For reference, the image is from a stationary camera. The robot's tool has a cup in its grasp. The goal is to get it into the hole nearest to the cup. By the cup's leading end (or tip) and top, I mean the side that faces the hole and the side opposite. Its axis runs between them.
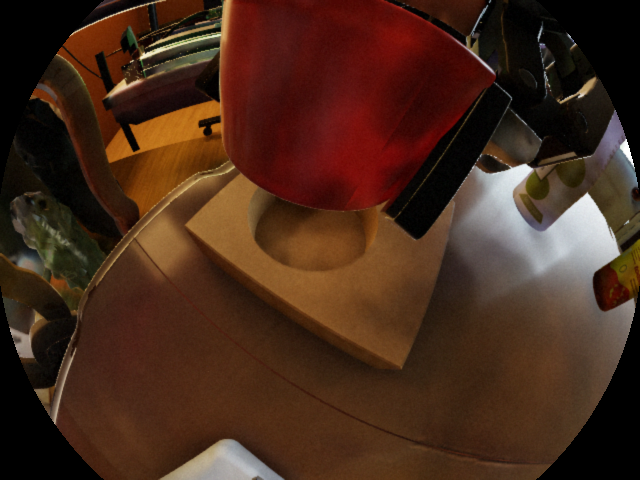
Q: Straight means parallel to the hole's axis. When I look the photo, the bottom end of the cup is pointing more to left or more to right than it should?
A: left
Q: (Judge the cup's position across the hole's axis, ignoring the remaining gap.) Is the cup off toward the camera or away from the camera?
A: toward the camera
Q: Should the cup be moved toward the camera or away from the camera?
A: away from the camera
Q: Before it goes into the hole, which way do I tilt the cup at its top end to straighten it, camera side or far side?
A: Far side
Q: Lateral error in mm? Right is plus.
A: -0.9 mm
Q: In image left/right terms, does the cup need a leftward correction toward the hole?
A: No
